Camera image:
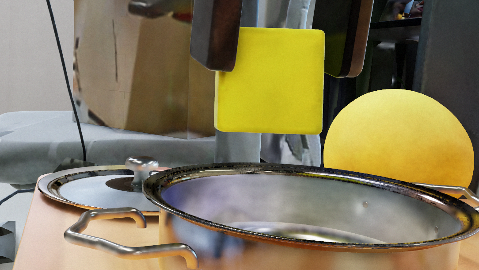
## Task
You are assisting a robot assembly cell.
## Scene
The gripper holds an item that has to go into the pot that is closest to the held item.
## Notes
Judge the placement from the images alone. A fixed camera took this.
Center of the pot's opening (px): (304, 192)
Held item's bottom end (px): (263, 132)
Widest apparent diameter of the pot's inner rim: 327 px
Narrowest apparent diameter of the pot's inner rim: 71 px
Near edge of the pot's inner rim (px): (308, 238)
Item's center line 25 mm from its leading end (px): (266, 48)
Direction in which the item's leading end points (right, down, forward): [-0.03, 1.00, -0.01]
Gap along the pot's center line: 18.7 mm
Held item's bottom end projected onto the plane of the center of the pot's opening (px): (259, 193)
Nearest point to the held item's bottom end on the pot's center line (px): (308, 132)
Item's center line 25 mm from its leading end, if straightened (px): (269, 48)
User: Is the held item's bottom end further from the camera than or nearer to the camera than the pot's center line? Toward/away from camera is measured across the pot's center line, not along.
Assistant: Nearer
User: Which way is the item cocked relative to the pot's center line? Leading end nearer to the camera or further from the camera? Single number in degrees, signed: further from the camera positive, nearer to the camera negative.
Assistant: -5.4
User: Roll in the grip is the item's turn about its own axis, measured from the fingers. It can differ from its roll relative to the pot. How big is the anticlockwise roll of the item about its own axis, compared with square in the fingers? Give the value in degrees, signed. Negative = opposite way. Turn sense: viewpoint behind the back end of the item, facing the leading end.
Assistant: -15.9
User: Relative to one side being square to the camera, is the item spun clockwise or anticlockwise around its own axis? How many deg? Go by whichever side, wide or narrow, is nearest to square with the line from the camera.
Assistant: Anticlockwise, 7.0°
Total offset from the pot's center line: 15.2 mm
